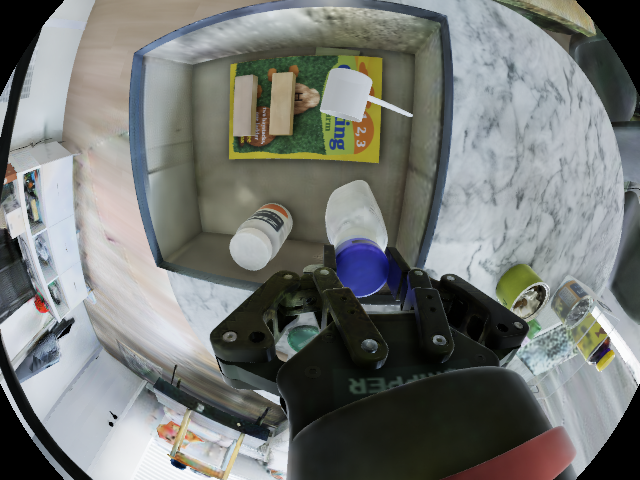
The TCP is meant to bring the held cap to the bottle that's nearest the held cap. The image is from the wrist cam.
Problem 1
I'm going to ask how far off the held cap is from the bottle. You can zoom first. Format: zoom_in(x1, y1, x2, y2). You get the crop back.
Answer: zoom_in(290, 210, 400, 320)
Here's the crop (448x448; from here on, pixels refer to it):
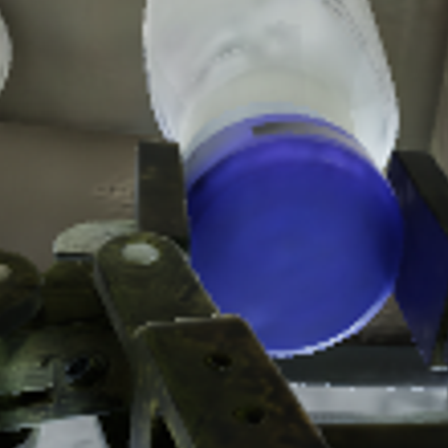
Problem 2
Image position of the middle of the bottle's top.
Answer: (270, 186)
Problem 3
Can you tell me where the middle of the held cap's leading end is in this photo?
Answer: (275, 216)
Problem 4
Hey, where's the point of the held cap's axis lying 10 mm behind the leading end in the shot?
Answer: (283, 240)
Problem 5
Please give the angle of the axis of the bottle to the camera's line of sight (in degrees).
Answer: 29
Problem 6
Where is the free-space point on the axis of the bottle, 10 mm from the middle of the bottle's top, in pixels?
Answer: (270, 212)
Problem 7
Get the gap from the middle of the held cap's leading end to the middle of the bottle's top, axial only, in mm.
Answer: 16.3
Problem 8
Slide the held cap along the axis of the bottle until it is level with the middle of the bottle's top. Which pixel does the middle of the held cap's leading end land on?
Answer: (275, 172)
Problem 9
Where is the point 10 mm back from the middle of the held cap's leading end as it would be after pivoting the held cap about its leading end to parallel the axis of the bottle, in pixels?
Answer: (275, 246)
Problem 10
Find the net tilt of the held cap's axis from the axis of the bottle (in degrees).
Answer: 10
